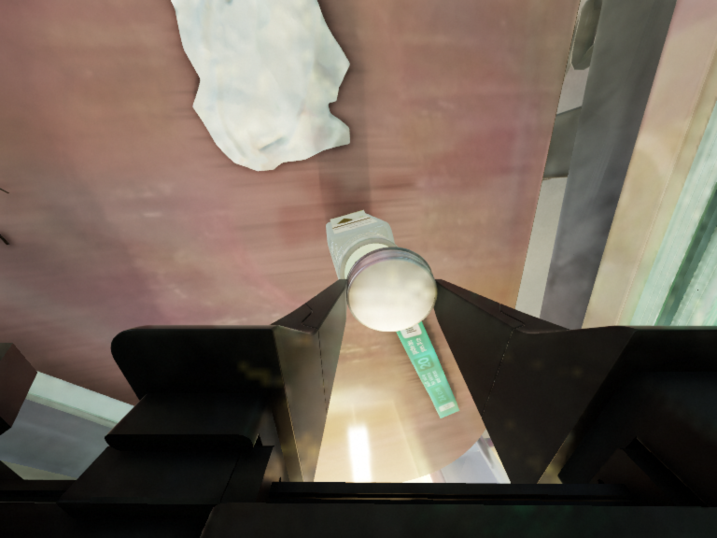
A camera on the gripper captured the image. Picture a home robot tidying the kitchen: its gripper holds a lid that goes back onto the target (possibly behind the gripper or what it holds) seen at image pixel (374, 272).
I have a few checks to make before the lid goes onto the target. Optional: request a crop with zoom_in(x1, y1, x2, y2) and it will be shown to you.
zoom_in(300, 200, 470, 370)
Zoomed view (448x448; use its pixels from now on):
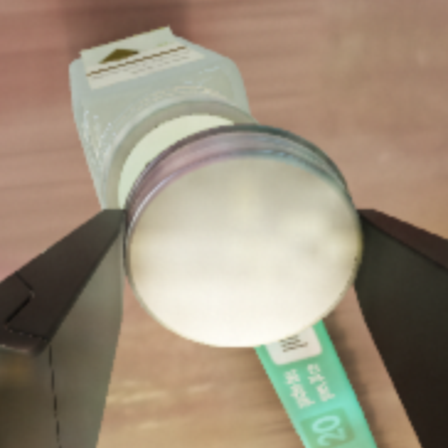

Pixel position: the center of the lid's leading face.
(235, 228)

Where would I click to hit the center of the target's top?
(196, 190)

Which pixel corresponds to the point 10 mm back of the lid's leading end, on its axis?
(241, 258)

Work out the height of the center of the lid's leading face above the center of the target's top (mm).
12.3 mm

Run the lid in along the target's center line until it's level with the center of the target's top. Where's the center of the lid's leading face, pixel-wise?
(219, 205)

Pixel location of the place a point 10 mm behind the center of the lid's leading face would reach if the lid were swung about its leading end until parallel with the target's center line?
(252, 251)

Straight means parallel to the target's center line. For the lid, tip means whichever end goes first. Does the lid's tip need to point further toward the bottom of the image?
Yes

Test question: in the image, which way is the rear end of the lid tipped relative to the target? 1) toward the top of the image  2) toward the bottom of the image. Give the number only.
2

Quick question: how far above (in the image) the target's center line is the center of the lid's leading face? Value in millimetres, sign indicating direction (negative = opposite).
-3.7

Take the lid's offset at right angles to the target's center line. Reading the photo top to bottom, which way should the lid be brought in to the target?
Toward the top

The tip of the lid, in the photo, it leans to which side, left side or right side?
right

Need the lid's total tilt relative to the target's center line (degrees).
13°
